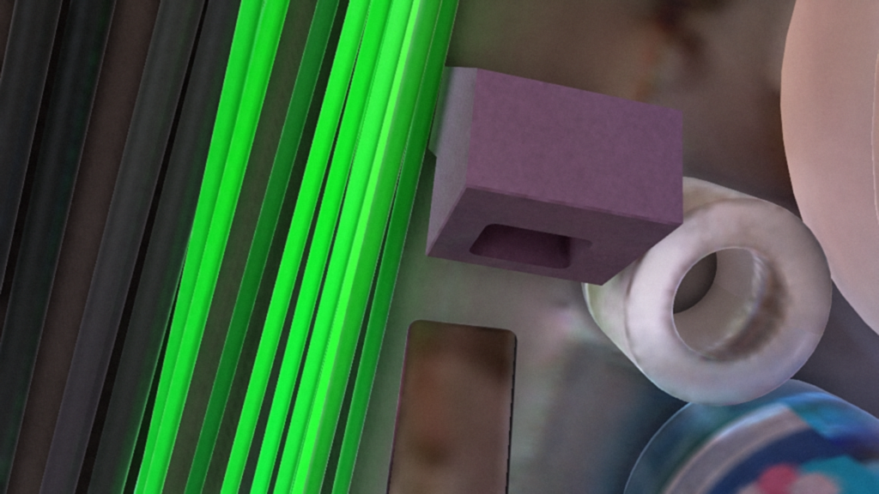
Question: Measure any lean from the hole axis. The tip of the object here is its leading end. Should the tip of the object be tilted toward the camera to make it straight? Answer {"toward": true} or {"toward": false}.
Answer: {"toward": true}

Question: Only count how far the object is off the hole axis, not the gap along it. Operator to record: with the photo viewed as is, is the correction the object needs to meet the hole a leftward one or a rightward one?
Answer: Rightward

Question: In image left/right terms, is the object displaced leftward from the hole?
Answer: Yes

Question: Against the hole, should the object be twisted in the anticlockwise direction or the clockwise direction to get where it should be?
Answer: clockwise

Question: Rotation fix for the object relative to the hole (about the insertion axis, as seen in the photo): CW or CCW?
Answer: CW
